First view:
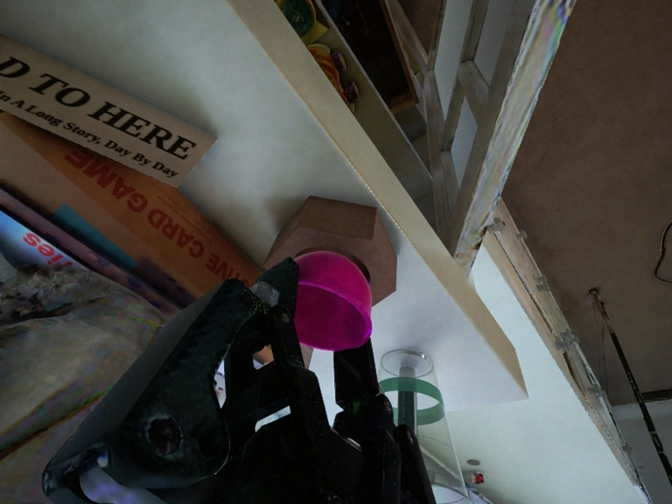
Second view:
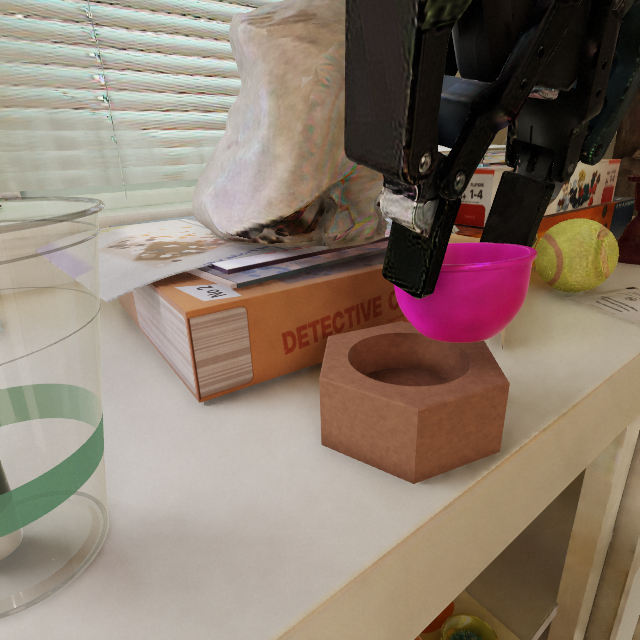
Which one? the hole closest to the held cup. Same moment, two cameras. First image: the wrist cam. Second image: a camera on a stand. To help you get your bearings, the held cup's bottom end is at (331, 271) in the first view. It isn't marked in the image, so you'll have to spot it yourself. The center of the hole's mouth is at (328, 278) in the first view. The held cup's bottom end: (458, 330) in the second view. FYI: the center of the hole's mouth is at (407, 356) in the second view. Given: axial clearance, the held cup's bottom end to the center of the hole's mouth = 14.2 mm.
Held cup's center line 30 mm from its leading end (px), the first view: (317, 312)
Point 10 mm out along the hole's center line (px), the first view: (325, 289)
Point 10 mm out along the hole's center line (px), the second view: (408, 336)
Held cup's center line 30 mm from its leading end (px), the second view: (458, 263)
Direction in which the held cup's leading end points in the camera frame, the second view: [0.08, 0.96, 0.28]
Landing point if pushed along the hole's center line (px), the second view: (455, 359)
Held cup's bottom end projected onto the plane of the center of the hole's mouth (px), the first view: (335, 255)

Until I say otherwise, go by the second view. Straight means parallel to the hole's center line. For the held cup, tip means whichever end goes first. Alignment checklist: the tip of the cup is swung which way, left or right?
right

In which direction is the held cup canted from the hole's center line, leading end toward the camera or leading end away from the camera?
Toward
